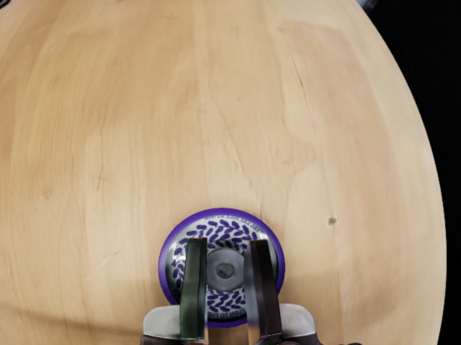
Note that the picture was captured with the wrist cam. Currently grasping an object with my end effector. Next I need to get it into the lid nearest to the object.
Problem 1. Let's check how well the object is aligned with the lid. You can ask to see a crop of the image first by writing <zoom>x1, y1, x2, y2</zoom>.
<zoom>120, 125, 340, 345</zoom>
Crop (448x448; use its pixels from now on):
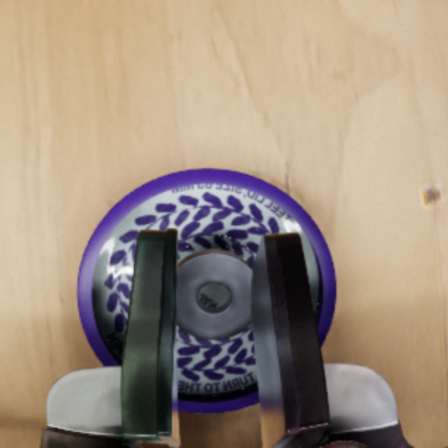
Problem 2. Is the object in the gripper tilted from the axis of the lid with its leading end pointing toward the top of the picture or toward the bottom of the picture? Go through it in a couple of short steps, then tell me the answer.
Leading end at (213, 293)
10 mm back along its center line: (216, 311)
If it were straight, that would be at (218, 304)
The difference has a component of 7.7 px toward the bottom of the picture
At about 4.85 px/mm, that's 7.7 / 4.85 = 1.6 mm
Its back end leans asin(1.6 / 10) = 9° that way, so its leading end points toward the top of the picture
Final answer: Up
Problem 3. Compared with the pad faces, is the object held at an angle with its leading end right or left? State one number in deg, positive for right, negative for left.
0
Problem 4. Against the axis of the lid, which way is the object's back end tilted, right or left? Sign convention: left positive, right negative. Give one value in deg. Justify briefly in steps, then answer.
Leading end at (213, 293)
10 mm back along its center line: (216, 311)
If it were straight, that would be at (218, 304)
The difference has a component of 1.6 px left
At about 5.19 px/mm, that's 1.6 / 5.19 = 0.3 mm
Its back end leans asin(0.3 / 10) = 2° that way, so its leading end points right
Final answer: +2
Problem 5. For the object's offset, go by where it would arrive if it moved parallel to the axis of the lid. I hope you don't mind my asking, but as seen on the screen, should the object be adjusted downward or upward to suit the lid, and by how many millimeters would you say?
Downward, 4.6 mm
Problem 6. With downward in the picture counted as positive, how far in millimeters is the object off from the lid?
-4.6 mm
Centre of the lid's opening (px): (209, 299)
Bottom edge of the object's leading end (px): (212, 335)
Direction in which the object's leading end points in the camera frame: [-0.09, 0.07, 0.99]
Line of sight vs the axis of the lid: 14°
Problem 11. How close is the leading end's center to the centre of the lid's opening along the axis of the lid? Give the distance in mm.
Can't tell exactly from nearly end-on: about 7 to 19 mm. A side view would settle it.
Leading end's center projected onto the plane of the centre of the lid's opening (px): (207, 281)
